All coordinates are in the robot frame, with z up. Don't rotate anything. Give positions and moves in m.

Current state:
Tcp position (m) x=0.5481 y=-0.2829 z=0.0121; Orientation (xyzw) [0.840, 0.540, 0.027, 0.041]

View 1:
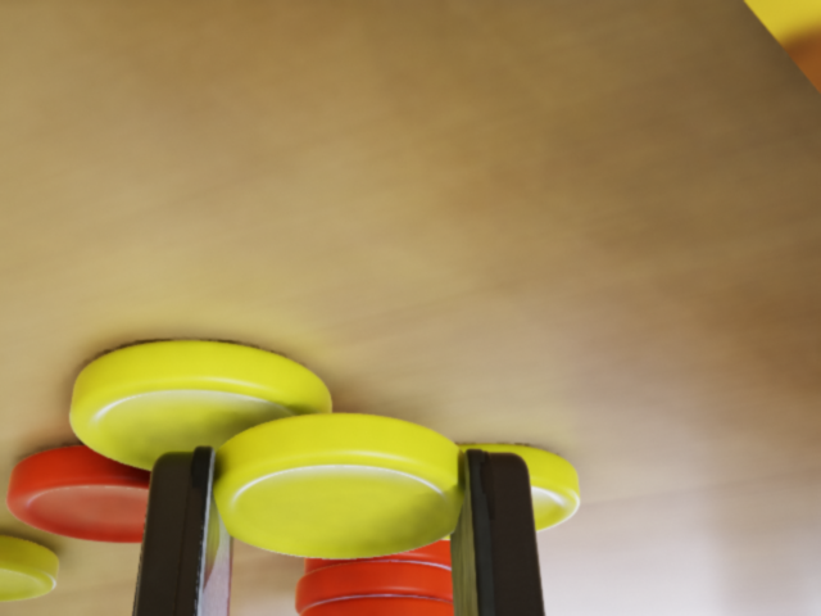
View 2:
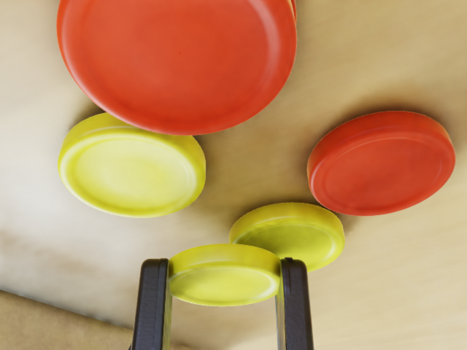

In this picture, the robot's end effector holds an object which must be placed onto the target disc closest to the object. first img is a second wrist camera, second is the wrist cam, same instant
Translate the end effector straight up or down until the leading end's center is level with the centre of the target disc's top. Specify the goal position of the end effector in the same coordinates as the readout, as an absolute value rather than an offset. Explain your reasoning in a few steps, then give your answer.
Now at x=0.5481 y=-0.2829 z=0.0121
Move by x=0.0000 y=0.0000 z=-0.0047
x: 0.5481 + 0.0000 = 0.5481
y: -0.2829 + 0.0000 = -0.2829
z: 0.0121 - 0.0047 = 0.0074
Answer: x=0.5481 y=-0.2829 z=0.0074
